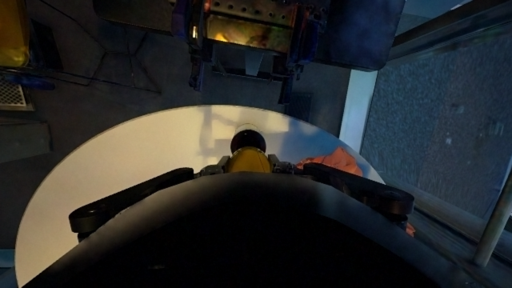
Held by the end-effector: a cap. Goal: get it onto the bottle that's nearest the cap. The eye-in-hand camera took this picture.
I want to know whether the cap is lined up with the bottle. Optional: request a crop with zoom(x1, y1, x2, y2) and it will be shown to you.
zoom(190, 100, 290, 200)
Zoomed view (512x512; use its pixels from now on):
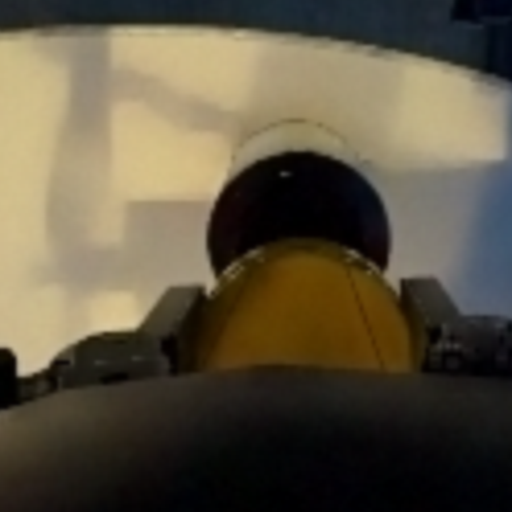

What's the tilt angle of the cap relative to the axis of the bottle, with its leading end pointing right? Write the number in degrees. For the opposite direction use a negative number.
0

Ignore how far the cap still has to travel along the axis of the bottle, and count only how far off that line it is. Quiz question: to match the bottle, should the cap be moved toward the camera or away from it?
Toward it

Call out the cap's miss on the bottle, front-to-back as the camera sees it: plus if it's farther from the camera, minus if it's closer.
+3 mm

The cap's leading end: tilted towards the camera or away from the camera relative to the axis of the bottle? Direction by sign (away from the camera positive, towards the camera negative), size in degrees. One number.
+5
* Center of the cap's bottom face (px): [302, 336]
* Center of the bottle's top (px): [301, 272]
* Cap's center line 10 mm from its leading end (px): [303, 352]
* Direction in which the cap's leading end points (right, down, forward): [-0.06, -0.16, 0.99]

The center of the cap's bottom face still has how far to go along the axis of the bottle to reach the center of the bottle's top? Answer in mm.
Hard to tell from this far: roughly 18 to 38 mm. A closer look would settle it.
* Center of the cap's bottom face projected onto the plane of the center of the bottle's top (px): [299, 283]
